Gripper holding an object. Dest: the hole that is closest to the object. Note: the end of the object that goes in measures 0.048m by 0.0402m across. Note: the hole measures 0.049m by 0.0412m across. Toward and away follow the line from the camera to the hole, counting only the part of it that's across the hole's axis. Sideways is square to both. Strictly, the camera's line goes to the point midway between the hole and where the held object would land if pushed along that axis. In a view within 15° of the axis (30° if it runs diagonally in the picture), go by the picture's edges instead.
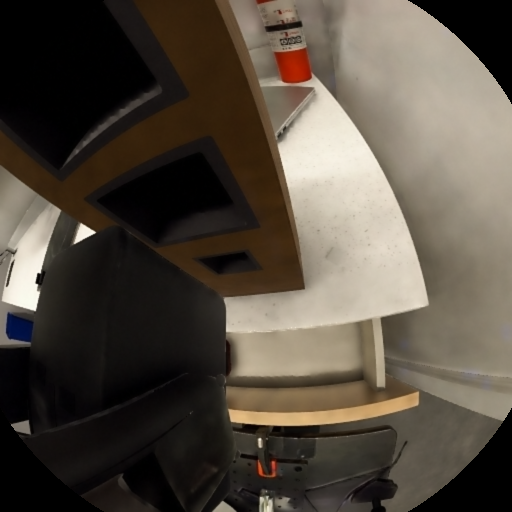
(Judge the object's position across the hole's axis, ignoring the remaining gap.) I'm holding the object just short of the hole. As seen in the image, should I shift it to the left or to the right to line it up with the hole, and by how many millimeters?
To the right, 9.7 mm

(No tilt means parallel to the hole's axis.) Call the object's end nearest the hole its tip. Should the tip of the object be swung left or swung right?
It should be swung left.

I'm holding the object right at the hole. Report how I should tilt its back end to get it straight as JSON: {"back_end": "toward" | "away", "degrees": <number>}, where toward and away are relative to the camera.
{"back_end": "away", "degrees": 3.2}

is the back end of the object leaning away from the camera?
no

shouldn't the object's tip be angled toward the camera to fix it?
yes

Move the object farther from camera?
Yes
